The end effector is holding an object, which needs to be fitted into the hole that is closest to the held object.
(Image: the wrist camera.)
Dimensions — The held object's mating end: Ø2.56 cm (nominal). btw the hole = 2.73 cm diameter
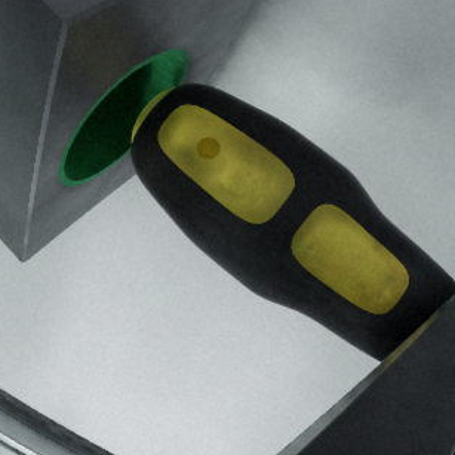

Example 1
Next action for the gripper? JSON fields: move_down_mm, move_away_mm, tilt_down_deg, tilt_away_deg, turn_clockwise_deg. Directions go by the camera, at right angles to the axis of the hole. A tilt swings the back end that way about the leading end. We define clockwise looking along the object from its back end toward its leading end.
{"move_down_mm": 3.6, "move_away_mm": -4.9, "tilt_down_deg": 5, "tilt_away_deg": 1, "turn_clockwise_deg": 0}

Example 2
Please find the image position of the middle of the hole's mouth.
(125, 119)

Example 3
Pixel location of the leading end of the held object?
(147, 110)

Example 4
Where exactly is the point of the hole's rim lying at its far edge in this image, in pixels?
(143, 134)

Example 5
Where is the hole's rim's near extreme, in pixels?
(102, 99)

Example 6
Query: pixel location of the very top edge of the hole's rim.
(183, 59)

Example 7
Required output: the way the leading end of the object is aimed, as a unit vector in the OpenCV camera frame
[-0.79, -0.61, 0.00]

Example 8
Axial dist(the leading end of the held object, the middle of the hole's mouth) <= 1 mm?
Yes

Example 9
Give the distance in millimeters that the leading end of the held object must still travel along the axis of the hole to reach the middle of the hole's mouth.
0 mm

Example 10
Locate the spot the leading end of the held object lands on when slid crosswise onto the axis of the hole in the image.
(126, 120)

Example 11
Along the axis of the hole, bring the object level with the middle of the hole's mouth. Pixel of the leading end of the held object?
(147, 109)

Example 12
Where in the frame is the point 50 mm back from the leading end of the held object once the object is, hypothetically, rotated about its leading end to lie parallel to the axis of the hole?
(362, 309)

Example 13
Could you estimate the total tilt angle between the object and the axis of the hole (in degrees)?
5 degrees
